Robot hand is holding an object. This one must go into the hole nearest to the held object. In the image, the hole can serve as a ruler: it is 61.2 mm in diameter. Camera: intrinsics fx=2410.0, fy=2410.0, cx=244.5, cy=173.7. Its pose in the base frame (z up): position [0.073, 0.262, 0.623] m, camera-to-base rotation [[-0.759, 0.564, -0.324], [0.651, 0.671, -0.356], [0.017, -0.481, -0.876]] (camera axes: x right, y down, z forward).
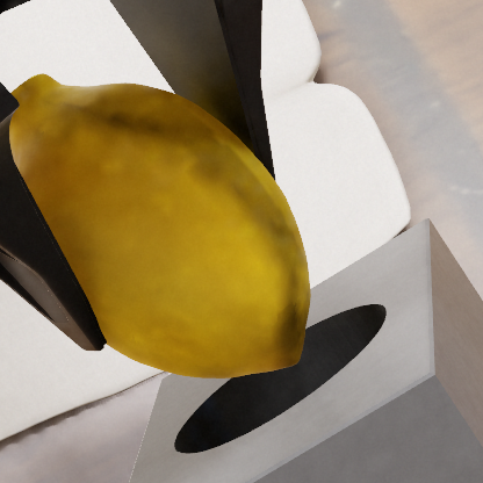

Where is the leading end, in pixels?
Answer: (297, 362)
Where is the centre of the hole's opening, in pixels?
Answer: (279, 377)
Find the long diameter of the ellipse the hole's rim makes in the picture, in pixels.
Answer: 253 px
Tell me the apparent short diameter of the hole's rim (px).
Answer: 59 px
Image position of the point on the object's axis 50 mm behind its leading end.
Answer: (149, 219)
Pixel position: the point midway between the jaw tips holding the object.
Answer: (185, 266)
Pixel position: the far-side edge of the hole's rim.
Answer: (264, 353)
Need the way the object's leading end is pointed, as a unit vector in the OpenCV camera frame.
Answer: [0.71, 0.68, -0.19]
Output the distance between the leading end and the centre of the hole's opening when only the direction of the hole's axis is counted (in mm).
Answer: 3 mm
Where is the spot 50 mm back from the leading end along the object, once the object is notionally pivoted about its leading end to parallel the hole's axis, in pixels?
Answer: (182, 189)
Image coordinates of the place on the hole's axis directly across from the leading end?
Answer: (273, 368)
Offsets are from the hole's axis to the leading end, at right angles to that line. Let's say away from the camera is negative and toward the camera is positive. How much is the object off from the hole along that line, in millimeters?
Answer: +9 mm
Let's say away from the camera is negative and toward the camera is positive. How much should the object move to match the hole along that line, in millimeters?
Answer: -9 mm
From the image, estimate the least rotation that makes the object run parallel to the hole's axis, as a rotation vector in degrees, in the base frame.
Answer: [-23, -3, -5]
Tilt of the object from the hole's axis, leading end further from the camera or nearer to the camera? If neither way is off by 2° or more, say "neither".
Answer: nearer
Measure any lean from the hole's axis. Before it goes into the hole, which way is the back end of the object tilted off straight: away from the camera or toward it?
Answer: The back end is tilted 21° away from the camera.
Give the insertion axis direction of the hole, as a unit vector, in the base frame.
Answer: [0.00, 0.85, -0.52]
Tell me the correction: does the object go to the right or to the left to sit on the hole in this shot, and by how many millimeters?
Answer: To the left, 6 millimeters
